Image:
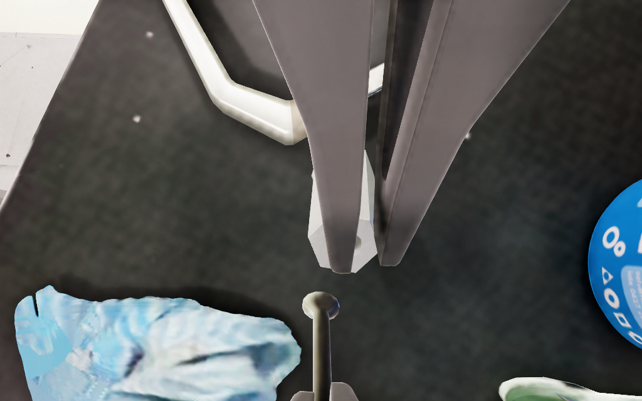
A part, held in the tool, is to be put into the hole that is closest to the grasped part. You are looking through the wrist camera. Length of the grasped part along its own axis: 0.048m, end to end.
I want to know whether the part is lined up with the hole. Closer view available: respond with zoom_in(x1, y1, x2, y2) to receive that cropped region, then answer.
zoom_in(190, 160, 430, 400)
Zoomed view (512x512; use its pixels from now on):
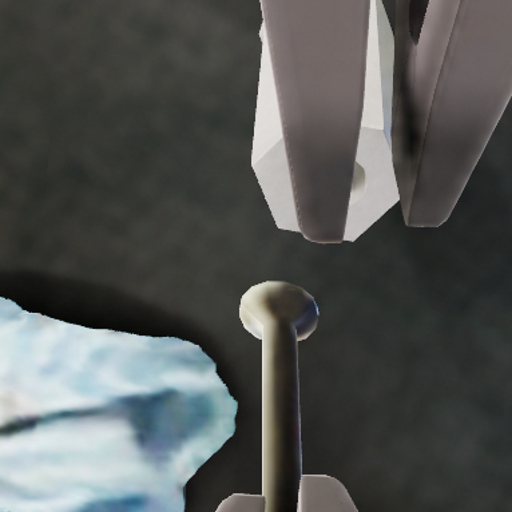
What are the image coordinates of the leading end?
(279,307)
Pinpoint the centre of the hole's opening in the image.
(329,180)
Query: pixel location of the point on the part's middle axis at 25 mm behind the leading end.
(272,485)
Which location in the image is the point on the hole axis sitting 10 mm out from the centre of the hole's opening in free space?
(329,227)
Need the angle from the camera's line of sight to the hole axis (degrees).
32.7°
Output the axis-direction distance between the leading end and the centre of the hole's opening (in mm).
28 mm
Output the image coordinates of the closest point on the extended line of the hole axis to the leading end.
(328,328)
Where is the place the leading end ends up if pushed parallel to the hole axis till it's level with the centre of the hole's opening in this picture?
(287,161)
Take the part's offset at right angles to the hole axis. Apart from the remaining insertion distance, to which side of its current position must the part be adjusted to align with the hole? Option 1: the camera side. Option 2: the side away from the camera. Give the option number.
2
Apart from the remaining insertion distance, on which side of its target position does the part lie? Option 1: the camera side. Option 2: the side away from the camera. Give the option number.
1
